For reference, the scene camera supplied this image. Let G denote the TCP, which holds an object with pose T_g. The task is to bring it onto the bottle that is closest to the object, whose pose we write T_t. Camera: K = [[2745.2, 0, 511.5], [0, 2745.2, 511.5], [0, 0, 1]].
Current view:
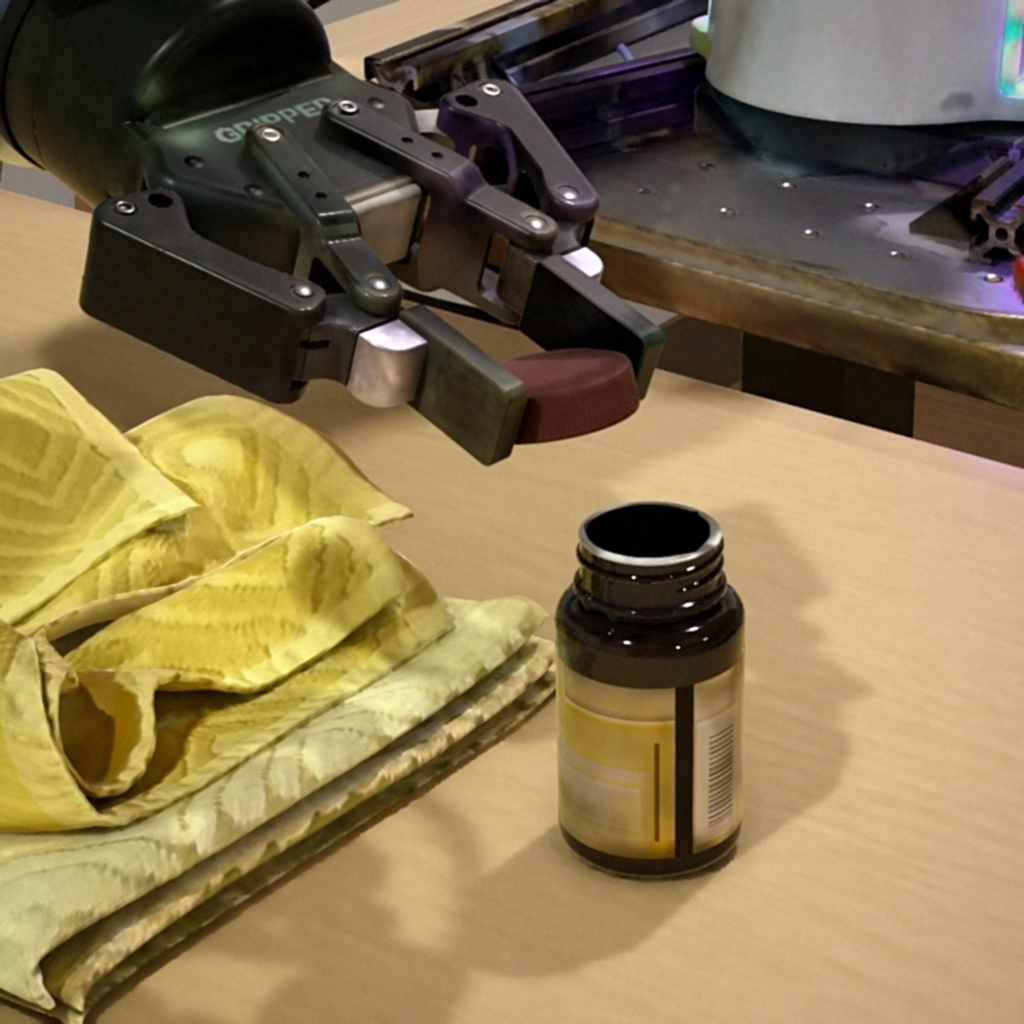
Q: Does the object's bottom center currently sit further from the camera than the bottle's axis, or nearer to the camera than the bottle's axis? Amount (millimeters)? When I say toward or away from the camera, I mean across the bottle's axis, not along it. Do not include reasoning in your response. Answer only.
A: 10.0 mm nearer
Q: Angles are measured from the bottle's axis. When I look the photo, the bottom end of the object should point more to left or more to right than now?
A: left
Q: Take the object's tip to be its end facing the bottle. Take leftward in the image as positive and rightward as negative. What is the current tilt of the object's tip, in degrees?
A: -8°
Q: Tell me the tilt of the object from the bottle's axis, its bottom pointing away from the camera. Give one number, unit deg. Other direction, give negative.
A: -7
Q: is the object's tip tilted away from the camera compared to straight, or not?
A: no
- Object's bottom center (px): [552, 416]
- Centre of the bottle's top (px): [649, 530]
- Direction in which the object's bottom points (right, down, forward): [0.16, 0.94, 0.30]
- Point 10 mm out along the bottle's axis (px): [649, 493]
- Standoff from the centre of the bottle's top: 34.9 mm
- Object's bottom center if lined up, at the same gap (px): [649, 398]
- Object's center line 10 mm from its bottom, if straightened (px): [551, 377]
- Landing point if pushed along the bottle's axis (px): [554, 550]
